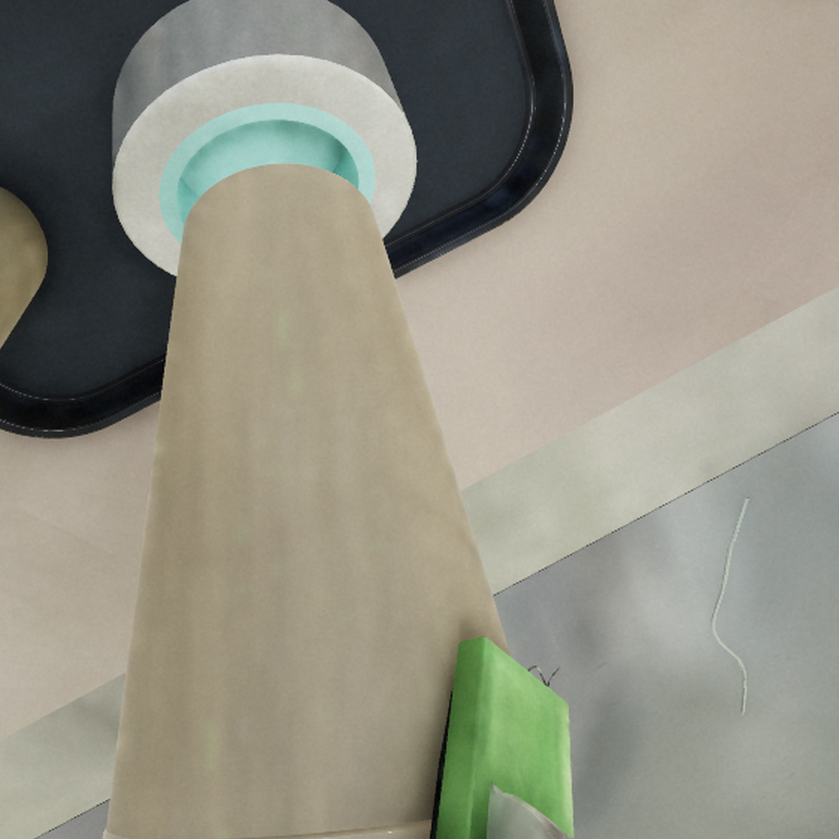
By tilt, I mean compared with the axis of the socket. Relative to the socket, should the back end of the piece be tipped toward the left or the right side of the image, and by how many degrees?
Toward the right side, 4.7 degrees

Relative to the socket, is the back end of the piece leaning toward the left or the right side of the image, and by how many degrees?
Toward the left side, 4.7 degrees

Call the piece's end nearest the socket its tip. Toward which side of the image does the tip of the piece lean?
Right

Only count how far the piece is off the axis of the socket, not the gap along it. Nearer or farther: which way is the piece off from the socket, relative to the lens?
Nearer

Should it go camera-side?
No.
